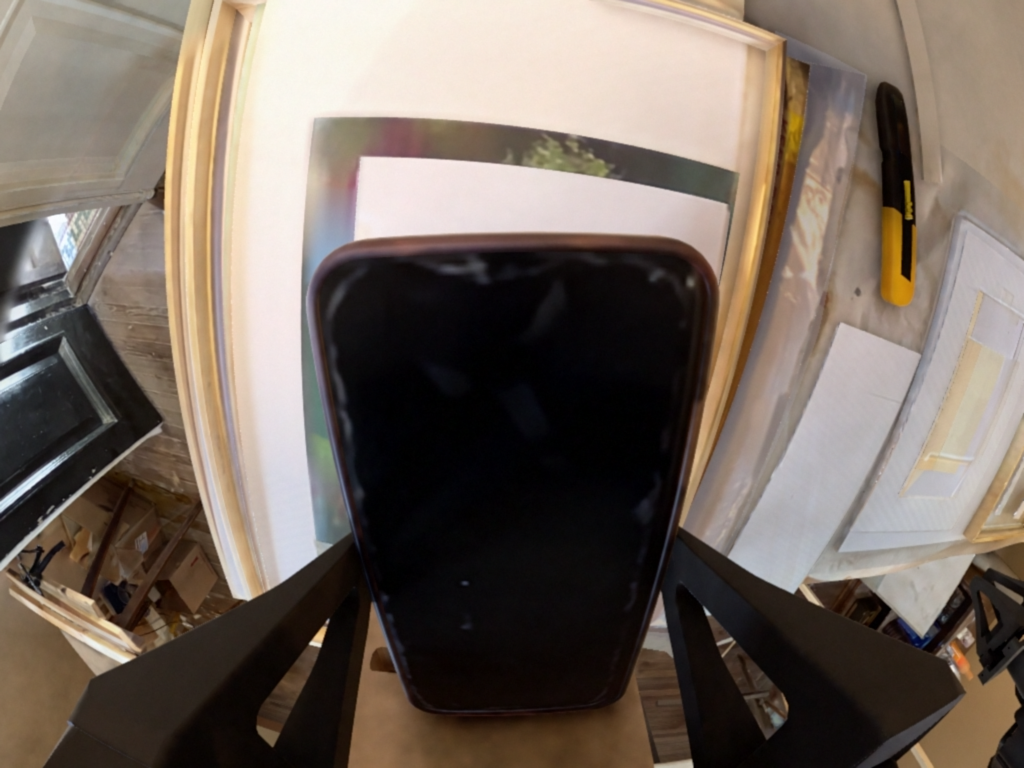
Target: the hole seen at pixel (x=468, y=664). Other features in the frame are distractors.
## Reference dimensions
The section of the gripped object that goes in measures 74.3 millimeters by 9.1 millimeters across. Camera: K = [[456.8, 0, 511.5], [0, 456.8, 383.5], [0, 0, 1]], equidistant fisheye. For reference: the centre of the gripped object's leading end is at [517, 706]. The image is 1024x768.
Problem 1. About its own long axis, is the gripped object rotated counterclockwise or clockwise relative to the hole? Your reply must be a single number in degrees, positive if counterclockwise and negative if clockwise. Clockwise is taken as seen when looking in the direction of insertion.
2
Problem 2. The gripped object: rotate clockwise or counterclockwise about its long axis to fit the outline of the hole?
Clockwise
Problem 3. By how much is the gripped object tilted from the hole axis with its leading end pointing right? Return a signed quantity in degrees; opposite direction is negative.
-1
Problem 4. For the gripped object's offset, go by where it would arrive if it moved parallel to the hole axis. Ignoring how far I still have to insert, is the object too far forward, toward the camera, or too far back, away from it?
It's too far forward.
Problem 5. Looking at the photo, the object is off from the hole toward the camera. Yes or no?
Yes
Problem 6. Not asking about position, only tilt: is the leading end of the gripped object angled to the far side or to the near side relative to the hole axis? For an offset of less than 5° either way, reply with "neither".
neither
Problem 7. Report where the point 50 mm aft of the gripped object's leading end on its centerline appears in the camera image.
[517, 629]
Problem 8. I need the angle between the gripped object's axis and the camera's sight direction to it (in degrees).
26°
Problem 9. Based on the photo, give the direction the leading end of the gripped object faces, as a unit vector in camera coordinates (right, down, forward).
[0.01, 0.92, 0.39]
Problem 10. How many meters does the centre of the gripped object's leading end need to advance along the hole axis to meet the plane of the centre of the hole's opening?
0.001 m
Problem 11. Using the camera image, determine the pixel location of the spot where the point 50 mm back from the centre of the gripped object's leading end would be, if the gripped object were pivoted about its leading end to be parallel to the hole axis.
[514, 627]
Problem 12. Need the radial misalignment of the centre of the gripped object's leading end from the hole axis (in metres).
0.027 m
